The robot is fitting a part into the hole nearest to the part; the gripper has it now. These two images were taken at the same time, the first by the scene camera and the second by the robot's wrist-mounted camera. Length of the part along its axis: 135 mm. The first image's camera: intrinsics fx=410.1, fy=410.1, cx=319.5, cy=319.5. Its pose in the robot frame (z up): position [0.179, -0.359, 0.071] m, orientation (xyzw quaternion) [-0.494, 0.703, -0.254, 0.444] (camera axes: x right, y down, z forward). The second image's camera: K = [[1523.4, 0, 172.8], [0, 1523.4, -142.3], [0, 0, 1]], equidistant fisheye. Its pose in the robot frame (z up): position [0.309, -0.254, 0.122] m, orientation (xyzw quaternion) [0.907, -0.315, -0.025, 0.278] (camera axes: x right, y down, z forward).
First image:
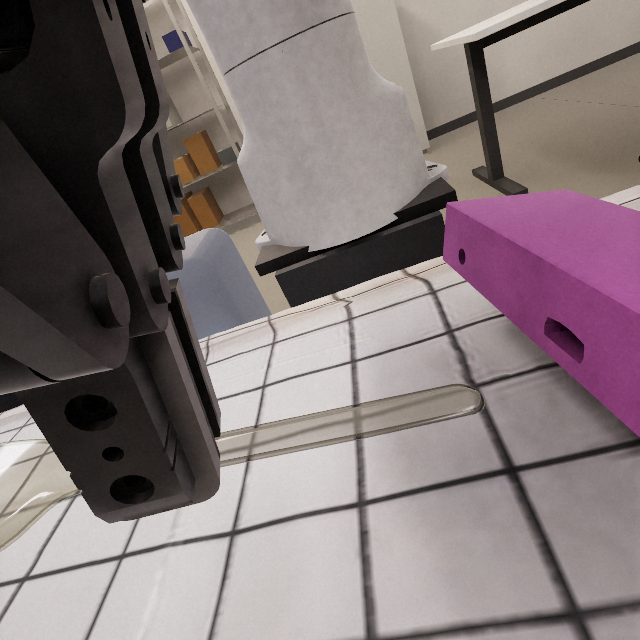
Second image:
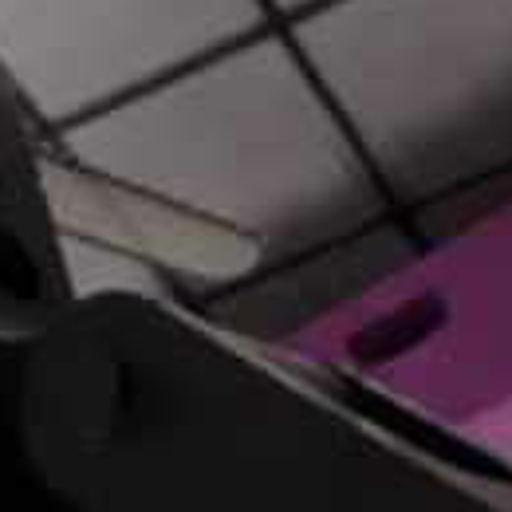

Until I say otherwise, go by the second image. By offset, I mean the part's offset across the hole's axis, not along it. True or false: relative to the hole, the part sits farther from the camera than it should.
True
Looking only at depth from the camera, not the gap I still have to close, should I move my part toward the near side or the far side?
Toward the near side.
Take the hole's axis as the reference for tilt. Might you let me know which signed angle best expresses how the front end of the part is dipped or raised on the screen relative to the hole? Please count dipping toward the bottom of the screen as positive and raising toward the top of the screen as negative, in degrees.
-4°
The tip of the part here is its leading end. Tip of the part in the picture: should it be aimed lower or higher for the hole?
lower
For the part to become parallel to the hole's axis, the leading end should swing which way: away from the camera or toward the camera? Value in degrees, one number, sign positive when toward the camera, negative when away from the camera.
-4
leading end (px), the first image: (481, 394)
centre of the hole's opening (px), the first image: (563, 337)
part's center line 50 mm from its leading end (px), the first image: (265, 442)
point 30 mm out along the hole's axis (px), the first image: (442, 353)
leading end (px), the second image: (249, 266)
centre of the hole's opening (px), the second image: (397, 331)
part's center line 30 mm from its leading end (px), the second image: (89, 205)
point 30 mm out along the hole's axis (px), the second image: (291, 277)
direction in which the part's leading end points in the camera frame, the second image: [0.60, 0.41, 0.69]
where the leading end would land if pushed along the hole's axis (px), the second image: (332, 307)
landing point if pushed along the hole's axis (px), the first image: (575, 380)
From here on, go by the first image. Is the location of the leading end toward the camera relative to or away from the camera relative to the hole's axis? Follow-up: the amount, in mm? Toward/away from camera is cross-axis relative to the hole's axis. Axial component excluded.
toward, 0.7 mm
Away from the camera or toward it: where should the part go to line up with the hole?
Away from it
